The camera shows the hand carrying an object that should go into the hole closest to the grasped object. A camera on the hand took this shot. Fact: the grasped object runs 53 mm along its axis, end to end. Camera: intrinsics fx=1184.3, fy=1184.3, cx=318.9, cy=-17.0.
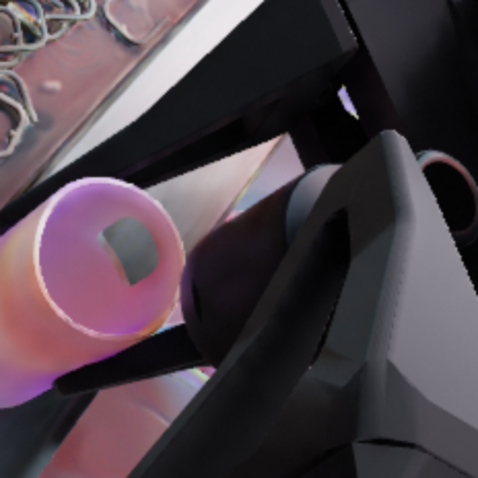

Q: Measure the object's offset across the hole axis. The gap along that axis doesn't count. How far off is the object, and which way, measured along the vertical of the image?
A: 19.0 mm toward the bottom

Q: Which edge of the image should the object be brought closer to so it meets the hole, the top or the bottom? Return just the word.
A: top

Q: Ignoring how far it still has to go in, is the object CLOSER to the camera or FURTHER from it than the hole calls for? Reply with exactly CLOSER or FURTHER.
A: FURTHER

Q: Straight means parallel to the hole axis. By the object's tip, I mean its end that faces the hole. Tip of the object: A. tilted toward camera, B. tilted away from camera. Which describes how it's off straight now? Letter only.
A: A
